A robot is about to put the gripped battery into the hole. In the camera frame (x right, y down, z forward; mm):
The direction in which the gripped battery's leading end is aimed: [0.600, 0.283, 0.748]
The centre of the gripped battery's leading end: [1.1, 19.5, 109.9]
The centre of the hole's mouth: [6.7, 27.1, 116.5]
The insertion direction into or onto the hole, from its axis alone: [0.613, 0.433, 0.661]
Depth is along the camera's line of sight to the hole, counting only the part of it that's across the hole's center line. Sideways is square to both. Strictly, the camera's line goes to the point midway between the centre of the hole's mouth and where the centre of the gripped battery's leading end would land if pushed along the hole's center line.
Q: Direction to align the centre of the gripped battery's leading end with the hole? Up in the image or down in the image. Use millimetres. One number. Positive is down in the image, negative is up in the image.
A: 3.2
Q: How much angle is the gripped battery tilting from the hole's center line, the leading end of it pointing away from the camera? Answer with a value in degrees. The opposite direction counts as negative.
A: 6
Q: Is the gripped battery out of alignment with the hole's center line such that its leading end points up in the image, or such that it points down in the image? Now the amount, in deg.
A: 8 degrees up
